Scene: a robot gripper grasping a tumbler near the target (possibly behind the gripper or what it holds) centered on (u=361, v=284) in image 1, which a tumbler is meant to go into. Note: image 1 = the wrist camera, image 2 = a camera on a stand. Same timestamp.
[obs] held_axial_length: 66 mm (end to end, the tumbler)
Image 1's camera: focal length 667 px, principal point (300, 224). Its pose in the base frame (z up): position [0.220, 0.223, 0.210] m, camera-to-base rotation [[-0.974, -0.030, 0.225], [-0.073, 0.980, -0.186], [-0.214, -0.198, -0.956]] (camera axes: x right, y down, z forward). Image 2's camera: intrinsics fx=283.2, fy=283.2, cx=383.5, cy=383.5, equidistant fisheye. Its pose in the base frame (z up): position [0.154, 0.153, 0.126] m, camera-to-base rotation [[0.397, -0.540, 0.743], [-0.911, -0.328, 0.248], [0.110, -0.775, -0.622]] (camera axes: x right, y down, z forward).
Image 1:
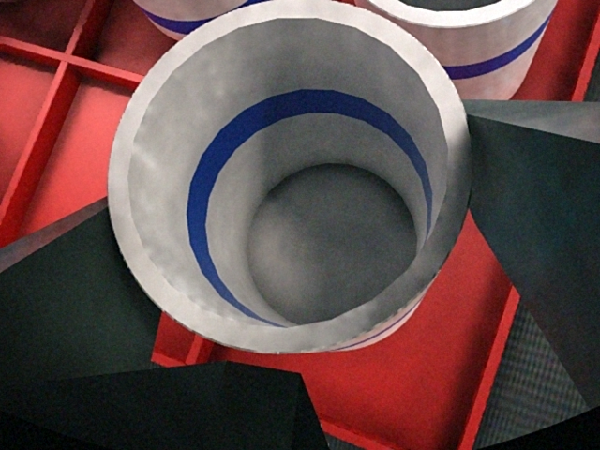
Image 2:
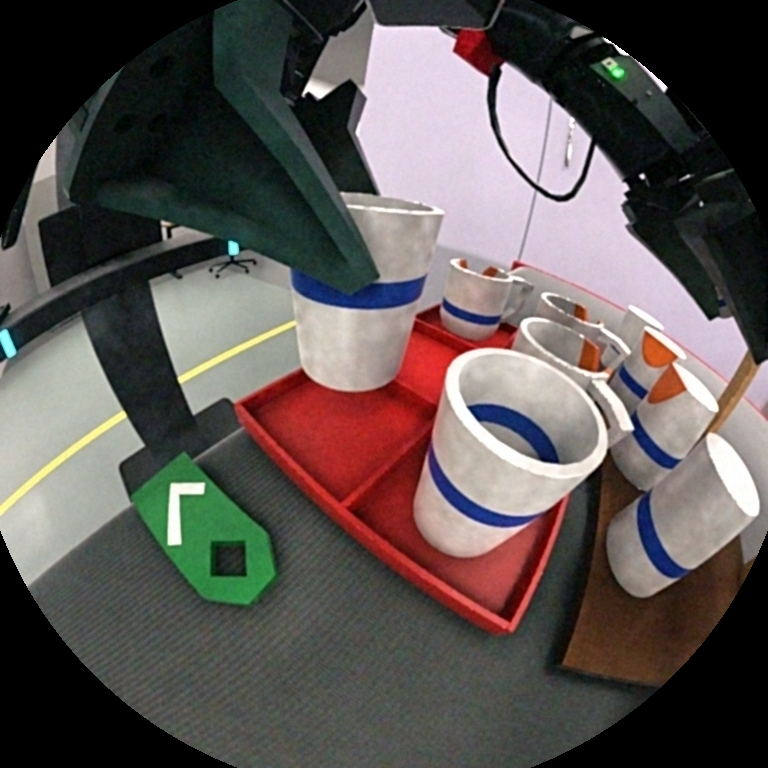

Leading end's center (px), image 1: (336, 255)
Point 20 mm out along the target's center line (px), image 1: (350, 275)
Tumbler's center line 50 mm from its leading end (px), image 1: (300, 195)
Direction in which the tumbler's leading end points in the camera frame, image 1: [0.17, 0.24, 0.96]
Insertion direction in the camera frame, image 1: [0.21, 0.20, 0.96]
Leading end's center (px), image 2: (351, 356)
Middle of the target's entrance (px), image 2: (340, 407)
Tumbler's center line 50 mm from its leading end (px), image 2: (361, 243)
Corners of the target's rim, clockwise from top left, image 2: (240, 403), (343, 350), (442, 408), (340, 503)
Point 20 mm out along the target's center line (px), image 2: (341, 375)
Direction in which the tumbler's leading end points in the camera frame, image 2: [-0.13, 0.74, 0.66]
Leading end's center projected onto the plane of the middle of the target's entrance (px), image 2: (348, 406)
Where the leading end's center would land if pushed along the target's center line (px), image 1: (354, 272)

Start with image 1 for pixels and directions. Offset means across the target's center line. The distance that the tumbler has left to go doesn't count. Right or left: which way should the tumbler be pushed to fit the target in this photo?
It should be pushed to the right.

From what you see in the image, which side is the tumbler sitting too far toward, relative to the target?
The left

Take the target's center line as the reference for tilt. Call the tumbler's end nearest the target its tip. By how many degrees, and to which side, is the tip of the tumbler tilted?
3° to the left

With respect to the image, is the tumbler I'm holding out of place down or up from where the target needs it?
up

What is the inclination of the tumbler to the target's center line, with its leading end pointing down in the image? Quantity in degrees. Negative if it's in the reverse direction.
+2

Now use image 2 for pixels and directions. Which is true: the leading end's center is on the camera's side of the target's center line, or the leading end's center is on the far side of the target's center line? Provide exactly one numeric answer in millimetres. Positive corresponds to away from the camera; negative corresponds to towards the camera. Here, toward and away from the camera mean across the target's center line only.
+0.3

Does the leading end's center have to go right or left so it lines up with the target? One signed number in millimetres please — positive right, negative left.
-4.0
